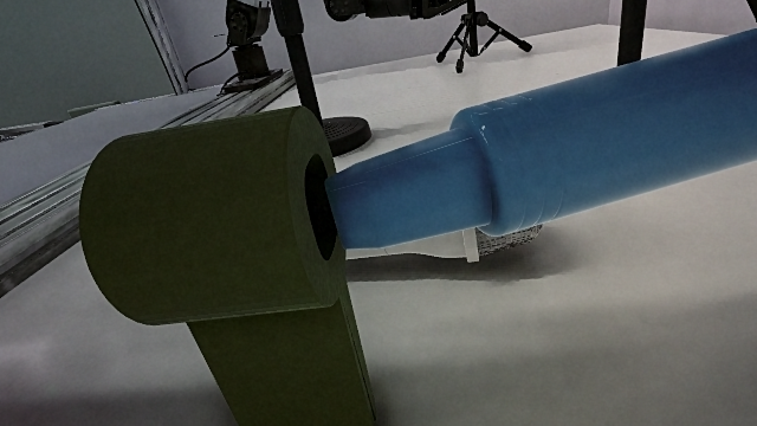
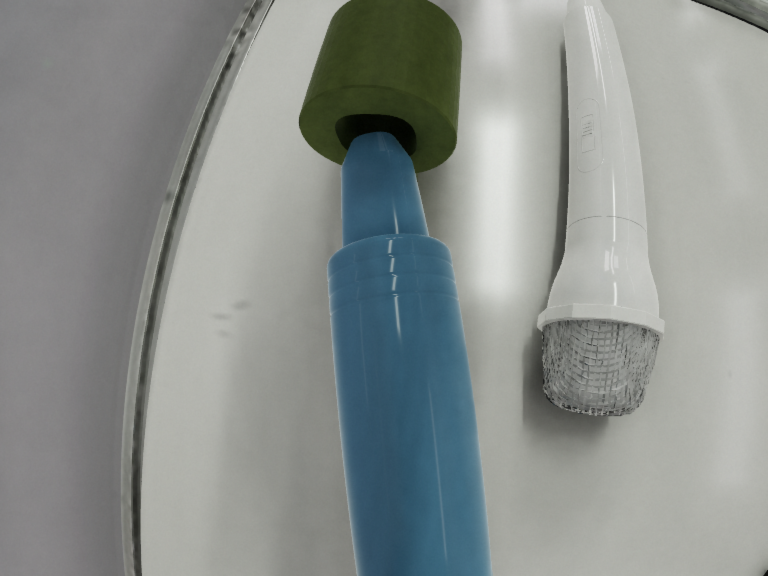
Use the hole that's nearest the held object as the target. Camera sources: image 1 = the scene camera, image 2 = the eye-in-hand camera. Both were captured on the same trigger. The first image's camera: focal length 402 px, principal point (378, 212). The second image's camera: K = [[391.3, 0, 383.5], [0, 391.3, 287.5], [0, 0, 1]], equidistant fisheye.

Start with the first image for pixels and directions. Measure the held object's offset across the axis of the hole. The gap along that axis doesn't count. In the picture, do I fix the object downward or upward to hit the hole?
Fix it upward in the picture.
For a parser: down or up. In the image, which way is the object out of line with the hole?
down
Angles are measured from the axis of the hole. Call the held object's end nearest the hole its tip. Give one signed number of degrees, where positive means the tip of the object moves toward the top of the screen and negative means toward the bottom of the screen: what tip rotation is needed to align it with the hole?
8
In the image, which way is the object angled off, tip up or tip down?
Tip down
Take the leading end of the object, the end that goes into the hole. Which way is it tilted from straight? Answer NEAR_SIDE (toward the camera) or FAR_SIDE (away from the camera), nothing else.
NEAR_SIDE
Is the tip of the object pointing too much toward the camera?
Yes
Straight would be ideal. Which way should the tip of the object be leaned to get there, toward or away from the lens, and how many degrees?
Away from the lens, 12°
